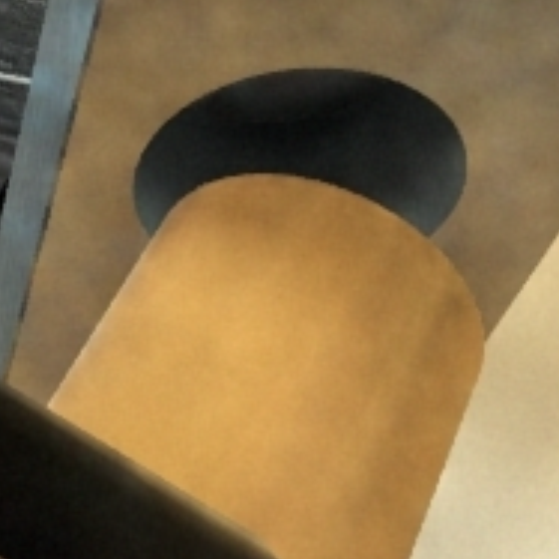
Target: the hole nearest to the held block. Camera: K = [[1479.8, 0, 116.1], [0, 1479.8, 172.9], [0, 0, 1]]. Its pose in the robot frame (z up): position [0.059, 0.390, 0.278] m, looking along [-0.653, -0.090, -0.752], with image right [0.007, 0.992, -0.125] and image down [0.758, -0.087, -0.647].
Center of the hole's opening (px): (298, 186)
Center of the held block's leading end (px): (314, 304)
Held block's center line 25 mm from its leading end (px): (227, 480)
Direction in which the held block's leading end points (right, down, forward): [0.43, -0.64, 0.64]
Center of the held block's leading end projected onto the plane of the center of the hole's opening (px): (300, 185)
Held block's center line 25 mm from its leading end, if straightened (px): (338, 511)
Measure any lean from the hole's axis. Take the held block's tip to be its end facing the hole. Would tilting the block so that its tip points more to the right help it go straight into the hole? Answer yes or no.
no
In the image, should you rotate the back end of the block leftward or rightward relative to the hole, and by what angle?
Rightward, 25°
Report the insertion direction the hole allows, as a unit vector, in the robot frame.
[-1.00, 0.00, 0.00]
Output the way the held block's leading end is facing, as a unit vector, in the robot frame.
[-0.90, 0.43, -0.12]
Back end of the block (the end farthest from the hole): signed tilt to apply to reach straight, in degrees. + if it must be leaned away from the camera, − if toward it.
9°
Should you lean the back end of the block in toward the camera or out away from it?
away
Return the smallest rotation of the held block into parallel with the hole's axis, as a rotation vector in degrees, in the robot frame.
[0, 7, 25]
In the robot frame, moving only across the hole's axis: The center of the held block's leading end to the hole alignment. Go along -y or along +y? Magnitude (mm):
0 mm
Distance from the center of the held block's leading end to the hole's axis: 0 mm
